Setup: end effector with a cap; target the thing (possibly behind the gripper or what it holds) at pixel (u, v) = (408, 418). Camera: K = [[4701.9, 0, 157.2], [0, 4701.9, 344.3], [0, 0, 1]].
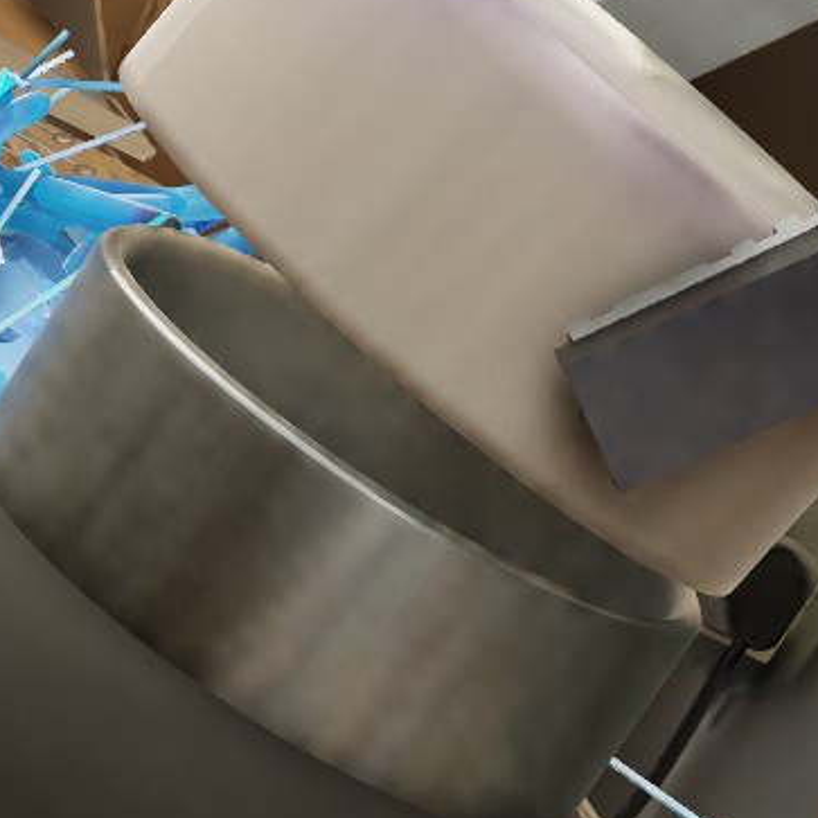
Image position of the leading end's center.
(427, 323)
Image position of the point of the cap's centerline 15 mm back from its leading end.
(543, 190)
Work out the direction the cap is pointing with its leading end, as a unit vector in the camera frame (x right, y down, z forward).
[-0.64, 0.75, 0.19]
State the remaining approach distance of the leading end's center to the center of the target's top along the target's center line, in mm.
5.6 mm
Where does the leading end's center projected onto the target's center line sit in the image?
(444, 362)
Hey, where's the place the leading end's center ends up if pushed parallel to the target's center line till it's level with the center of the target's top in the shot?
(392, 378)
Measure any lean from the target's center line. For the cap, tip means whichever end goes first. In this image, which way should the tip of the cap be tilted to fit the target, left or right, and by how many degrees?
Right, 8 degrees
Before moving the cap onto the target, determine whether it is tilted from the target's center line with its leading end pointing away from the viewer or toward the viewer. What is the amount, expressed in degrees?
2° toward
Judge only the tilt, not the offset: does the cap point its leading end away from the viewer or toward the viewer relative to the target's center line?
Toward
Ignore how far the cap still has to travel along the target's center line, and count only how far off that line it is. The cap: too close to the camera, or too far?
Too far
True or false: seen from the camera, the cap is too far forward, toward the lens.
False
